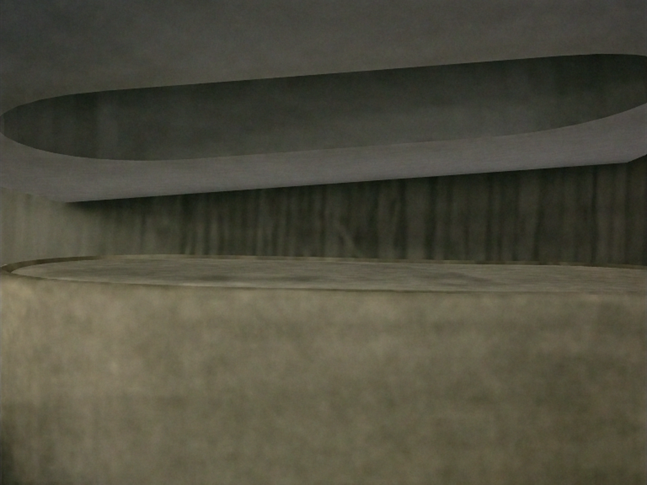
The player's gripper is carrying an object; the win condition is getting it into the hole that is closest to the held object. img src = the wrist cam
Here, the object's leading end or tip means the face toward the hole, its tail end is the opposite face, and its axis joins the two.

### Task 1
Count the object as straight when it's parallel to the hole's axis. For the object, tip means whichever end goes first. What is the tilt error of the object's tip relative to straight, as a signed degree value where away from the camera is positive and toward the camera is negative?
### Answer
-6°
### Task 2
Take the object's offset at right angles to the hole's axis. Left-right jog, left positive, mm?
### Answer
1.8 mm
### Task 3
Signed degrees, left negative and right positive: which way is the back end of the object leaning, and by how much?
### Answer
-5°
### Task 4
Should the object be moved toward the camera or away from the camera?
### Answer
away from the camera
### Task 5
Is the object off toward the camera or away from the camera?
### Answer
toward the camera
